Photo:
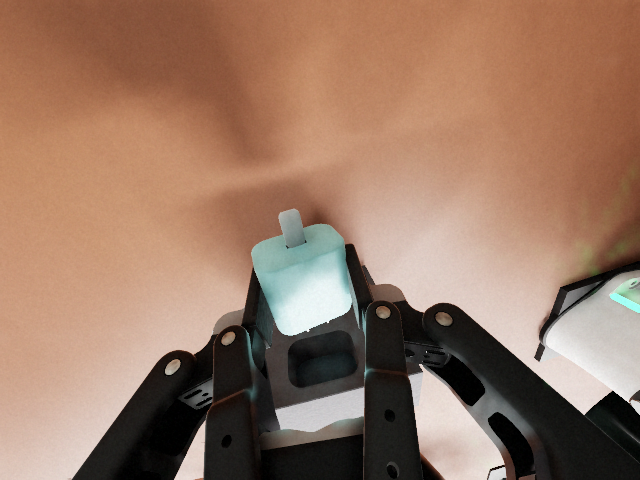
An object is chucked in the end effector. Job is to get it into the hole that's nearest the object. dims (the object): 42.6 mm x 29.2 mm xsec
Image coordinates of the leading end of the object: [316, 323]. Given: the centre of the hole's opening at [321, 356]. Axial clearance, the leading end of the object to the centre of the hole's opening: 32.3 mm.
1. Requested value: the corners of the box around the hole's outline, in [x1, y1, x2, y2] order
[287, 330, 358, 387]

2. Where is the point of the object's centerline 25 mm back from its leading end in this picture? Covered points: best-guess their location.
[309, 293]

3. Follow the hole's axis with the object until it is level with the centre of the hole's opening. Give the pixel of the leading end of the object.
[325, 354]

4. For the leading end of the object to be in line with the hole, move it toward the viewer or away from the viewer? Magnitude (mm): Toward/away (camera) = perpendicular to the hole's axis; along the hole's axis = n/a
1 mm toward

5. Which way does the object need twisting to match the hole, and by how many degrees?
Clockwise, 12°

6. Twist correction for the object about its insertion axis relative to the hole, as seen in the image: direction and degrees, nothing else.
clockwise 12°

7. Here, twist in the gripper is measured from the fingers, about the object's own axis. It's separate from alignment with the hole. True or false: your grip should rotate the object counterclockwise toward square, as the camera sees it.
False

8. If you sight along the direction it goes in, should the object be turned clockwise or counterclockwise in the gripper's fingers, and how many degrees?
Clockwise, 16 degrees

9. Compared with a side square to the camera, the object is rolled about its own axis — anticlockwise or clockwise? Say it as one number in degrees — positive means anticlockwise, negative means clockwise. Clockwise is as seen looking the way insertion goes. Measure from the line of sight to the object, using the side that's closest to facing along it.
8

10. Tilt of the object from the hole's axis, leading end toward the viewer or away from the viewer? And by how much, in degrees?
0 degrees
